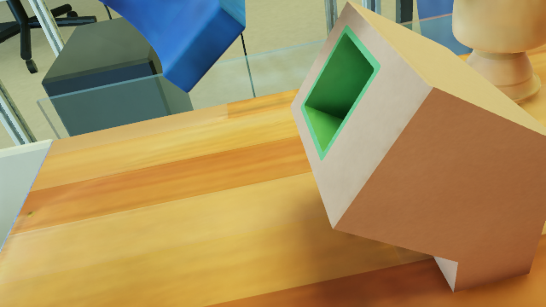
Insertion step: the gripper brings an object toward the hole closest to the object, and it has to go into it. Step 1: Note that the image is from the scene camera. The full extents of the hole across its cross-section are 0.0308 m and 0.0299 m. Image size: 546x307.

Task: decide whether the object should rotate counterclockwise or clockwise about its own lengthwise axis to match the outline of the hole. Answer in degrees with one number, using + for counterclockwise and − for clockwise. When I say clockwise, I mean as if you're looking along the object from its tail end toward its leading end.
4

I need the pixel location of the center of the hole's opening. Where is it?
[334, 90]

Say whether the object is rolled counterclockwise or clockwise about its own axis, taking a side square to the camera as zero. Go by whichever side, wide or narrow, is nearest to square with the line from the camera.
Clockwise

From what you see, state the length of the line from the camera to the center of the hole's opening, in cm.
14.4 cm

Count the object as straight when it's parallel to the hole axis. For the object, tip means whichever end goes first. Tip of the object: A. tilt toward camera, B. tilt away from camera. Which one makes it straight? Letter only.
A

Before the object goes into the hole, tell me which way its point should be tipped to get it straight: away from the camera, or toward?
Toward

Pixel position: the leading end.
[218, 43]

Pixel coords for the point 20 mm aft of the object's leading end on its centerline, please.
[166, 3]

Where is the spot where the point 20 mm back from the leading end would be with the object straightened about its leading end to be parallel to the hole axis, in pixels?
[158, 19]

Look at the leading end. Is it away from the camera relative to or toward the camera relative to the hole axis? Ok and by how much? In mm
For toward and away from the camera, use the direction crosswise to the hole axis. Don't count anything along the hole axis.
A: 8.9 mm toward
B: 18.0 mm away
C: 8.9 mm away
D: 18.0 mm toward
B

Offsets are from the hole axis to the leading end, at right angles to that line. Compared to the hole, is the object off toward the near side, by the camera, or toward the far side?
Toward the far side, 18.0 mm.

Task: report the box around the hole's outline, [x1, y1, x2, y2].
[303, 31, 375, 153]

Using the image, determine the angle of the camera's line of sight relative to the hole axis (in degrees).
65°

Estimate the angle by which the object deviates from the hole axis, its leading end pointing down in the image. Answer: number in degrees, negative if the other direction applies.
16

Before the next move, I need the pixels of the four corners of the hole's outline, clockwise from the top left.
[345, 31], [375, 69], [323, 153], [303, 105]

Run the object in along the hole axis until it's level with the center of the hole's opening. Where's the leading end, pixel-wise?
[314, 81]

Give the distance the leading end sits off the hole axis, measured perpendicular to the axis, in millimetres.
18.0 mm

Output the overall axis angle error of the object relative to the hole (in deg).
17°
